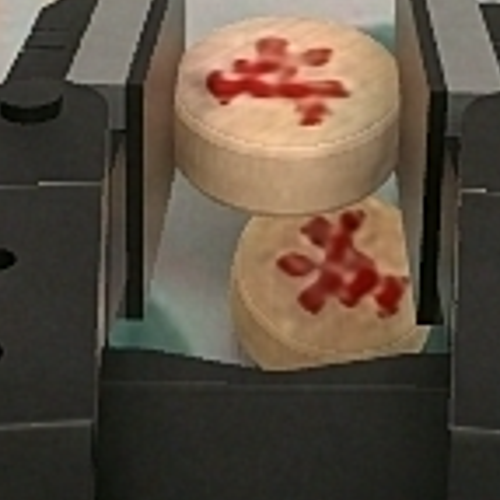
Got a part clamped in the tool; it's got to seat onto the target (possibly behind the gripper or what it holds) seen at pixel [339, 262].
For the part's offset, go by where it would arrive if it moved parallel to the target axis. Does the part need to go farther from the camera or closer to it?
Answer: Farther from the camera, by 5.7 mm.
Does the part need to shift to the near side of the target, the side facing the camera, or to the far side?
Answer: far
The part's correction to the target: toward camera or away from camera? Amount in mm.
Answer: Away from camera, 5.7 mm.
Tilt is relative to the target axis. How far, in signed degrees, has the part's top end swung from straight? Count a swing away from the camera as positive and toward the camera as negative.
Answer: +10°
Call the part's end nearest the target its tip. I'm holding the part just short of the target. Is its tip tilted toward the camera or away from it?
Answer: Toward the camera.
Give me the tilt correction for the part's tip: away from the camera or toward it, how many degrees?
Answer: Away from the camera, 10°
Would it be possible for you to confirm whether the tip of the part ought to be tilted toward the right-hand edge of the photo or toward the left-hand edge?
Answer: It ought to be tilted toward the left-hand edge.
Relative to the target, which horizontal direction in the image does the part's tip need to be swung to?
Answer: Left
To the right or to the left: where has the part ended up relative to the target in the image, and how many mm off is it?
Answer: To the left, 8.5 mm
